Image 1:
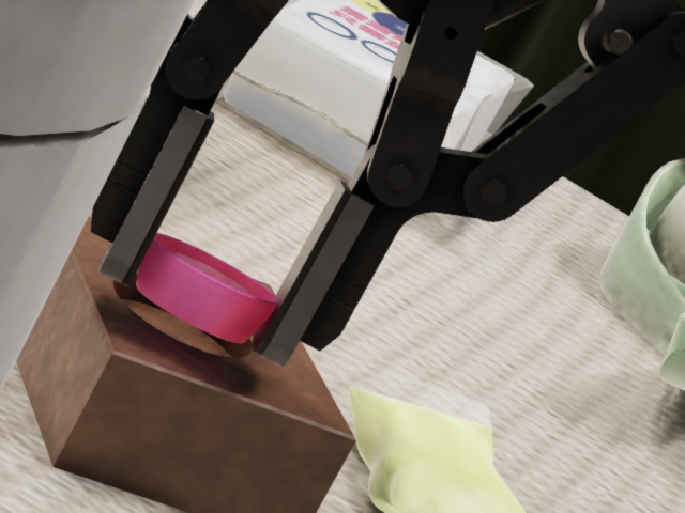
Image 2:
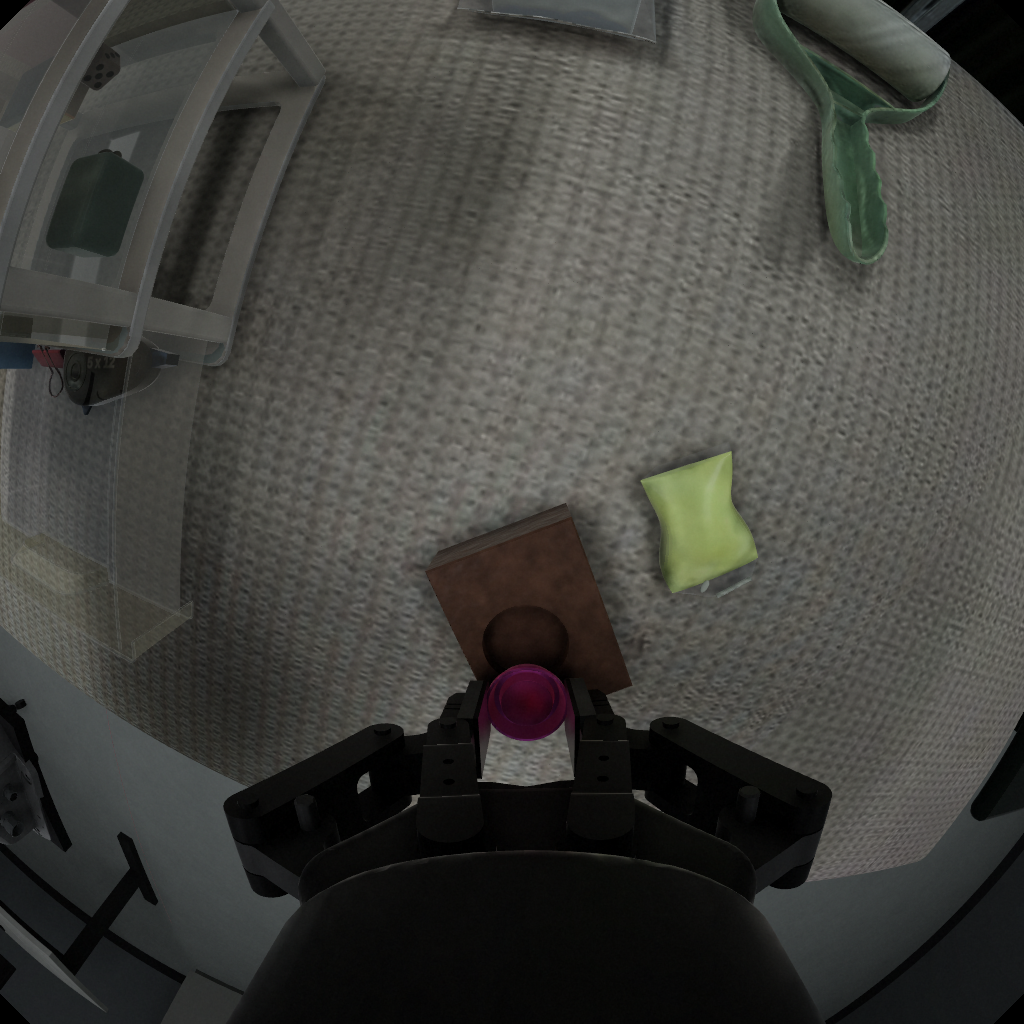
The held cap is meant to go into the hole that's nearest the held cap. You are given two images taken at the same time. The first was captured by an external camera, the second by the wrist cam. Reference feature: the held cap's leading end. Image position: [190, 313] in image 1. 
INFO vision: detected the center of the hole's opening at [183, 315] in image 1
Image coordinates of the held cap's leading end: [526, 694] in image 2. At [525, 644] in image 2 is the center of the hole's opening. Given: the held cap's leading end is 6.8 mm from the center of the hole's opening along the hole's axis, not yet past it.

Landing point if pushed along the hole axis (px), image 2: [527, 684]
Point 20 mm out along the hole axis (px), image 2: [525, 671]
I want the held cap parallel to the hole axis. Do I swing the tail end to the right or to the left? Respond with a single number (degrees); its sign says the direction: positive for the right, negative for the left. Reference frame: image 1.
0
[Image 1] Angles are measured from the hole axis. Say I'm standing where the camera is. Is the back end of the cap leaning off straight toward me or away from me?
Away
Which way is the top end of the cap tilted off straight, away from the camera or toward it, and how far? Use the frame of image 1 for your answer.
Away from the camera, 9 degrees
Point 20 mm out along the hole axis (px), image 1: [226, 234]
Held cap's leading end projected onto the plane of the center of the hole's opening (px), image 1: [175, 341]
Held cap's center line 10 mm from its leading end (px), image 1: [213, 270]
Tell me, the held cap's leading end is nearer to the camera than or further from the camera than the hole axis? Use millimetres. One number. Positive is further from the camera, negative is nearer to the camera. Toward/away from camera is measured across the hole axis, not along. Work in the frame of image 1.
-17.7
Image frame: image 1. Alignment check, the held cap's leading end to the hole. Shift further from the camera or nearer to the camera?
Further
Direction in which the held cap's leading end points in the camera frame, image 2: [0.03, -0.04, 1.00]
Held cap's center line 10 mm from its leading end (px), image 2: [526, 705]
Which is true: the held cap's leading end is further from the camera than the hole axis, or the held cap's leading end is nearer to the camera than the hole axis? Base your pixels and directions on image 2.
Further
